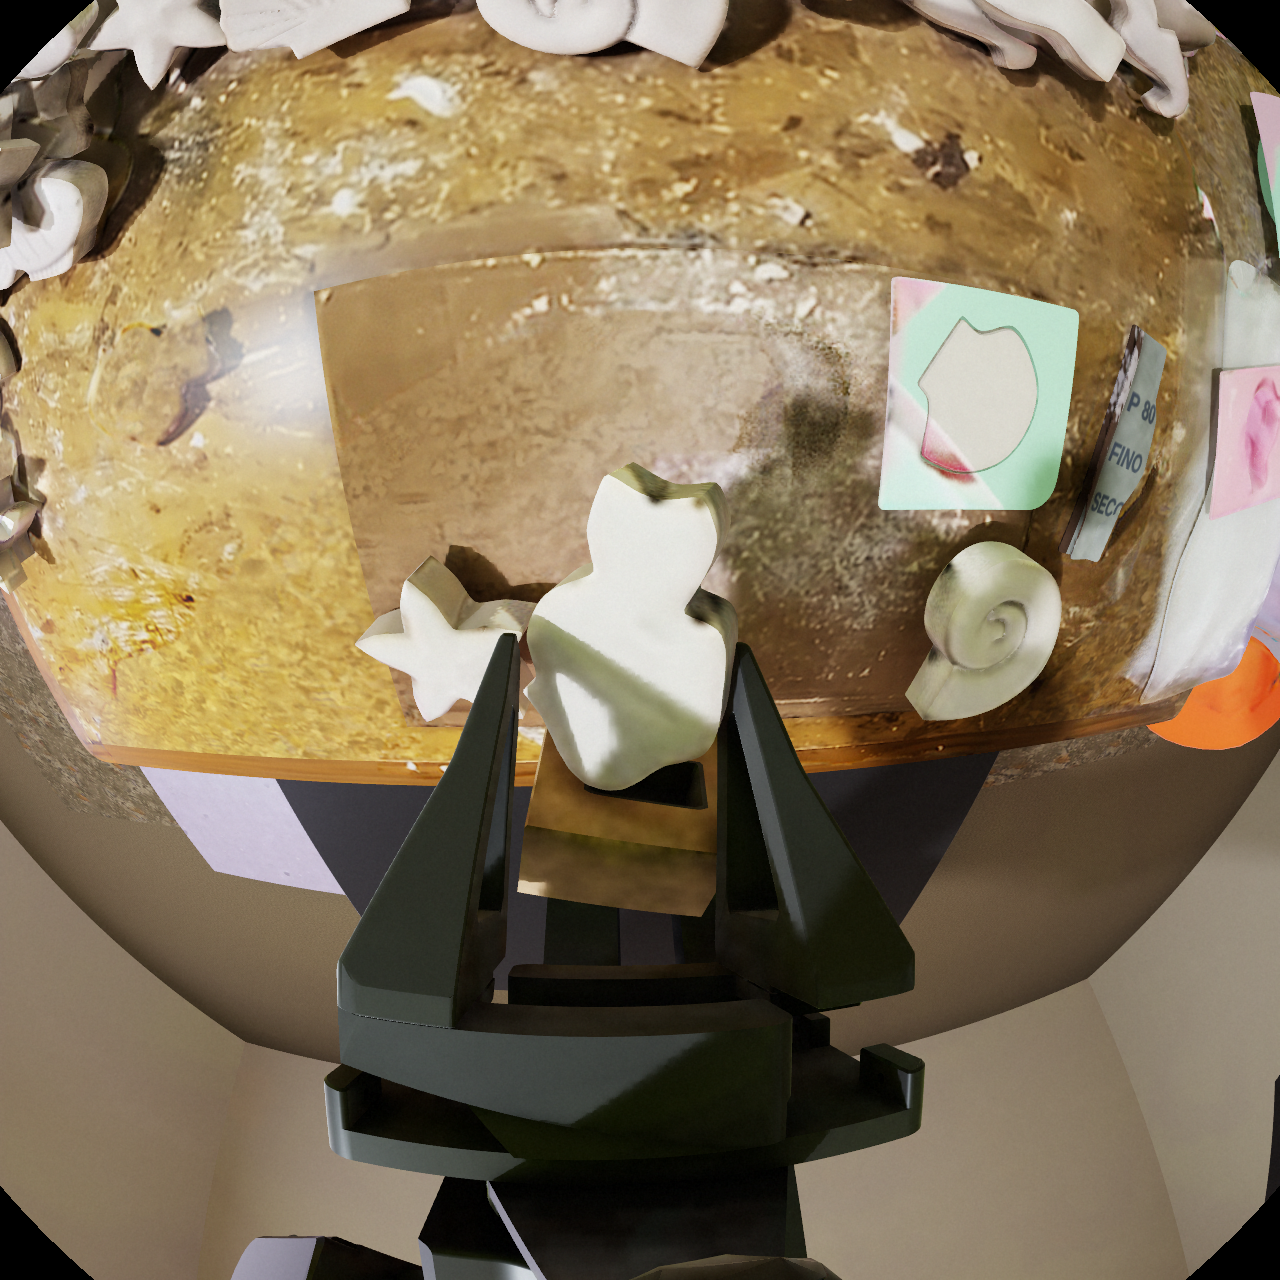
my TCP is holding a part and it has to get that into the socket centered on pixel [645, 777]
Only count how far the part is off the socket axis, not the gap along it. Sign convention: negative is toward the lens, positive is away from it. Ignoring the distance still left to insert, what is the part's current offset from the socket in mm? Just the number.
-6.2
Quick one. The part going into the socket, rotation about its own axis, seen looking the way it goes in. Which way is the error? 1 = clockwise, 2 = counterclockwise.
1
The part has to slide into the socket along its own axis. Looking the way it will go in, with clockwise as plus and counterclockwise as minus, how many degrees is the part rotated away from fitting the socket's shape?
+21°
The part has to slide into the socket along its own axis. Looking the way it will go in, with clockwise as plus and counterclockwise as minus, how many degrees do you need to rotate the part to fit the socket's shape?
-21°
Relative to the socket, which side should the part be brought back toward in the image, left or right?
Right
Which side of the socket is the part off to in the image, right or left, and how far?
Left, 13.1 mm
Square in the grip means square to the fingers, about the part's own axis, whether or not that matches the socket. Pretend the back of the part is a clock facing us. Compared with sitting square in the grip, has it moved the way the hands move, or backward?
It has moved the way the hands move, 26°.
